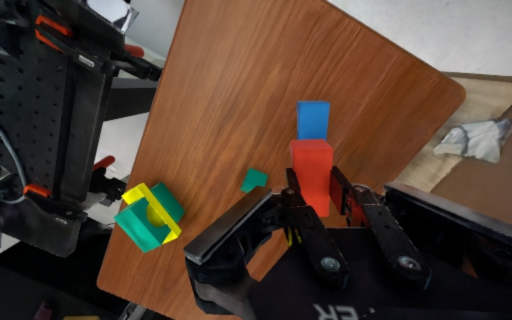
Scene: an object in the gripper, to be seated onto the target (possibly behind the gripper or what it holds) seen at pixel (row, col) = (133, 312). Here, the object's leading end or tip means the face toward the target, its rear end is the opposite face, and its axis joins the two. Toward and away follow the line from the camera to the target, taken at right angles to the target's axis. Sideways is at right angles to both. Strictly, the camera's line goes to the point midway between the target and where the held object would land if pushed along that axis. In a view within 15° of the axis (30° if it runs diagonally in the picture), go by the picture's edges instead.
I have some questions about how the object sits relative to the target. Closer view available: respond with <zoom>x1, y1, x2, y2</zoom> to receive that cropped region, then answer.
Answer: <zoom>180, 70, 370, 260</zoom>
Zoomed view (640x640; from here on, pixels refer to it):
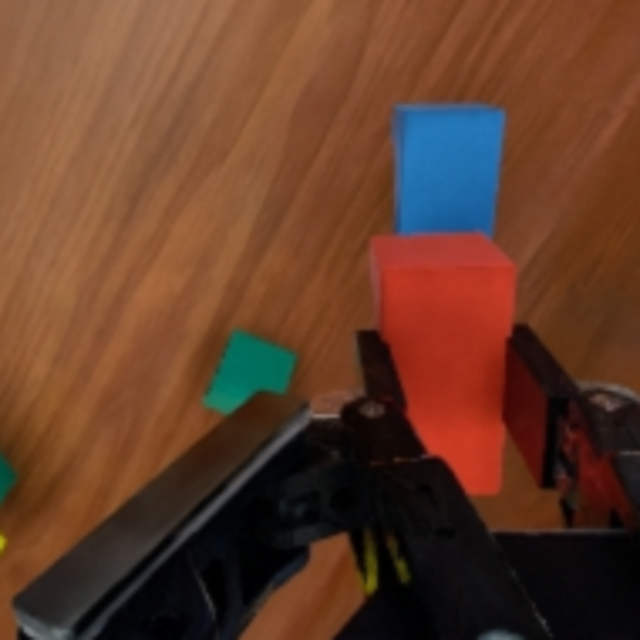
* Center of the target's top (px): (447, 213)
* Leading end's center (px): (423, 339)
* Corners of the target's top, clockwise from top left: (403, 111), (506, 109), (487, 307), (393, 307)
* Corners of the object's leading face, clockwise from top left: (369, 235), (484, 230), (472, 433), (369, 435)
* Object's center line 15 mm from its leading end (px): (433, 362)
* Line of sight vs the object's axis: 25°
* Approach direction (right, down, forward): [0.08, -0.34, 0.94]

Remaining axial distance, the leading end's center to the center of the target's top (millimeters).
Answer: Unclear at this size: about 25 to 47 mm. A closer look would settle it.
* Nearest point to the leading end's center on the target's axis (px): (469, 240)
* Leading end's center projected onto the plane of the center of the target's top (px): (408, 301)
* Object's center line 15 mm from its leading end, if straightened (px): (432, 362)

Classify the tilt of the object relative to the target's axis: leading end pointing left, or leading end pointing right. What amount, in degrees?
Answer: 0°

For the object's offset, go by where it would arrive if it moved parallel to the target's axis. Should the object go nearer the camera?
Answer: Yes

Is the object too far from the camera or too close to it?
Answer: Too far from the camera, by 19 mm.
